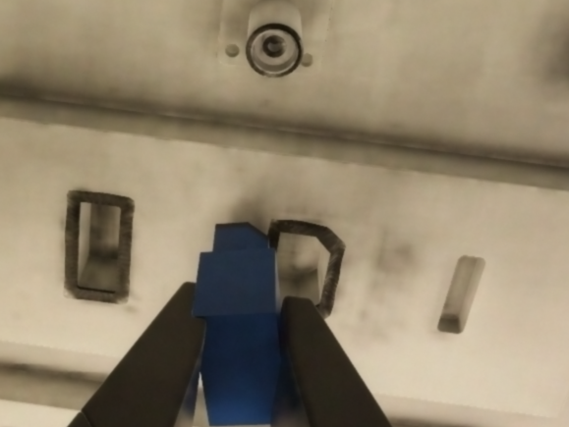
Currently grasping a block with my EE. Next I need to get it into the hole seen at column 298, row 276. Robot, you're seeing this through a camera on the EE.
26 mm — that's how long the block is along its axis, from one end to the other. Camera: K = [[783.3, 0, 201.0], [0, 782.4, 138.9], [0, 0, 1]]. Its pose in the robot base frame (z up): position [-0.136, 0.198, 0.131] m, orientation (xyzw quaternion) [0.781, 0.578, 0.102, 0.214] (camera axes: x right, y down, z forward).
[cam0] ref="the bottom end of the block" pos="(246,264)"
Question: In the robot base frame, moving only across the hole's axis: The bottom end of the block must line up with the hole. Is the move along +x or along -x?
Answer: +x
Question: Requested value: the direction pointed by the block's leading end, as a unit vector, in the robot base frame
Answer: [0.00, -0.01, -1.00]
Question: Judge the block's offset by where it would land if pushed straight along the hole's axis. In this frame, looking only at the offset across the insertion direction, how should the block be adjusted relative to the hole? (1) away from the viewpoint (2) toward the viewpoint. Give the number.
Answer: 1
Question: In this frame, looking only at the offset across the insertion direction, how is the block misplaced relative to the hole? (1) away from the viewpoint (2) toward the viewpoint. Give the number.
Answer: 2
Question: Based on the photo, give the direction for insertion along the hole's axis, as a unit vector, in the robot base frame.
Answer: [0.00, 0.00, -1.00]
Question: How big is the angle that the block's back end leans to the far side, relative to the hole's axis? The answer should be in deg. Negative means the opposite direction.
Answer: 0
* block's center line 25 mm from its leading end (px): (241,365)
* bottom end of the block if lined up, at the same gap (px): (298,288)
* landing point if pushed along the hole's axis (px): (246,253)
